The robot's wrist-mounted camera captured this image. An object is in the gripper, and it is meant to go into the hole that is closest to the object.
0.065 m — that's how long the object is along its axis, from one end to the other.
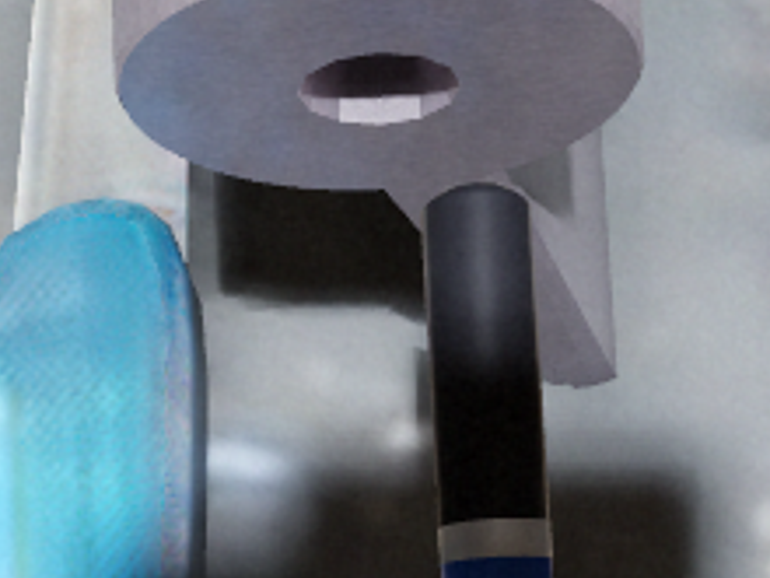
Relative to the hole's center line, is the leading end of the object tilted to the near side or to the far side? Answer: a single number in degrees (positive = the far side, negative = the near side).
-6
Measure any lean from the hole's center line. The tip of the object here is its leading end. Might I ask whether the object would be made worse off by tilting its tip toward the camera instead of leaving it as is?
Yes
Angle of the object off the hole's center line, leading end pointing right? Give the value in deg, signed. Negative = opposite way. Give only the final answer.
0
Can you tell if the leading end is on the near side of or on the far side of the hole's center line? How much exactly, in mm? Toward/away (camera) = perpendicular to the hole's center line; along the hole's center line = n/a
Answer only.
Far side, 3.4 mm
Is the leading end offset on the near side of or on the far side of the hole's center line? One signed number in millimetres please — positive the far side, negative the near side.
3.4
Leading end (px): (474, 186)
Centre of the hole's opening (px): (379, 90)
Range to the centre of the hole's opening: 13.6 cm
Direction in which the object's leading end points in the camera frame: [-0.05, -1.00, 0.08]
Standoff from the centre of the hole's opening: 5.9 mm
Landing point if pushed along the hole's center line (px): (469, 105)
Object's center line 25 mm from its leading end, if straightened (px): (492, 542)
